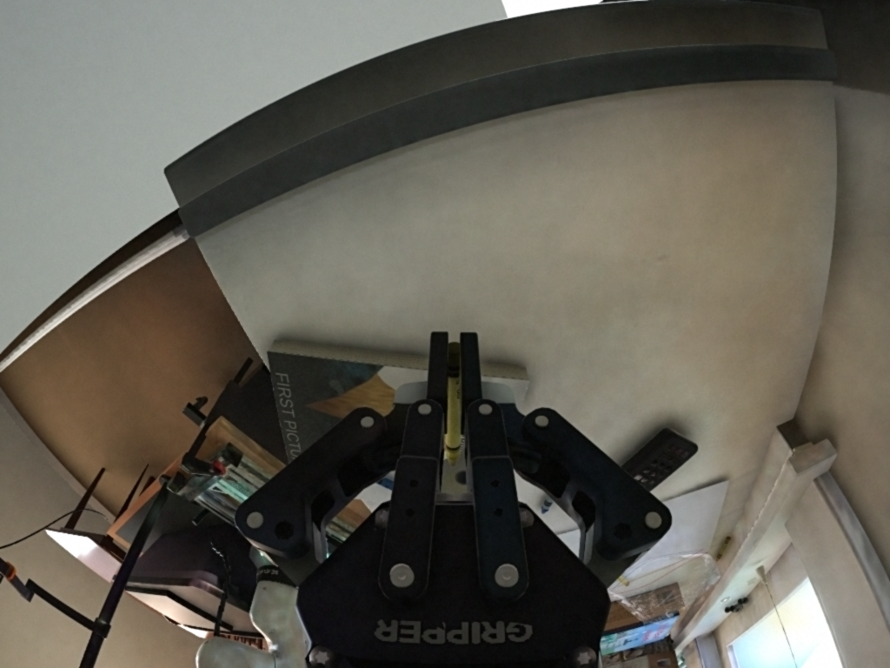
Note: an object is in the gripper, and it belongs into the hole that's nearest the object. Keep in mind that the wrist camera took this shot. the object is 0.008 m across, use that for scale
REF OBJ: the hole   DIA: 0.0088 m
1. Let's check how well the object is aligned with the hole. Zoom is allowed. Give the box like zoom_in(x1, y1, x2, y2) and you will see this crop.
zoom_in(400, 420, 500, 520)
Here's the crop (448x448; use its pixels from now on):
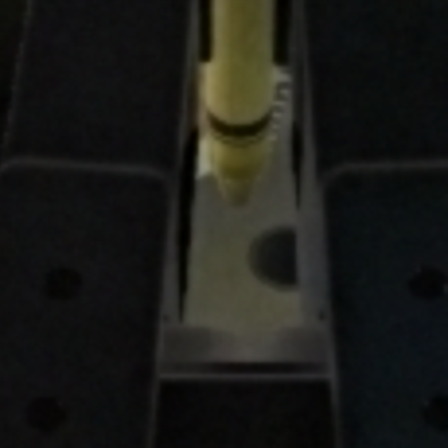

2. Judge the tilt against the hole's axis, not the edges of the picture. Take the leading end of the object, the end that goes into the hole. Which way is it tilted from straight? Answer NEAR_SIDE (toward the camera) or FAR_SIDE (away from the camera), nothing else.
FAR_SIDE

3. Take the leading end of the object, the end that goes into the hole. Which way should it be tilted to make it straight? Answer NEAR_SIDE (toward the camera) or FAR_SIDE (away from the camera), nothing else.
NEAR_SIDE

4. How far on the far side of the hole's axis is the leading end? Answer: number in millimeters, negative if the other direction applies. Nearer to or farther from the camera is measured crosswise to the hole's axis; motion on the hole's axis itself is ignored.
+6.9

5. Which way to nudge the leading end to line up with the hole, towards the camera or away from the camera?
towards

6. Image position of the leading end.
[237, 200]

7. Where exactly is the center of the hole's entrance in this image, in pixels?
[289, 257]

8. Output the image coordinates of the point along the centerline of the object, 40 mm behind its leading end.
[240, 13]

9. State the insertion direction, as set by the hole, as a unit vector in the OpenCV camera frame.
[0.00, 0.85, 0.53]

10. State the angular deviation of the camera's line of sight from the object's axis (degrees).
32°

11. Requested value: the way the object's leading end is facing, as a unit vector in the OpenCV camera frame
[0.01, 0.77, 0.63]

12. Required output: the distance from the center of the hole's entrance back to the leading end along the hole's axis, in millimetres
3.0 mm

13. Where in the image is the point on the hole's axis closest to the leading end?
[290, 243]

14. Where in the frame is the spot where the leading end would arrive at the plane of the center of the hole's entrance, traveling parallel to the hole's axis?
[237, 214]

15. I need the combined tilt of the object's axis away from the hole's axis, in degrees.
7°
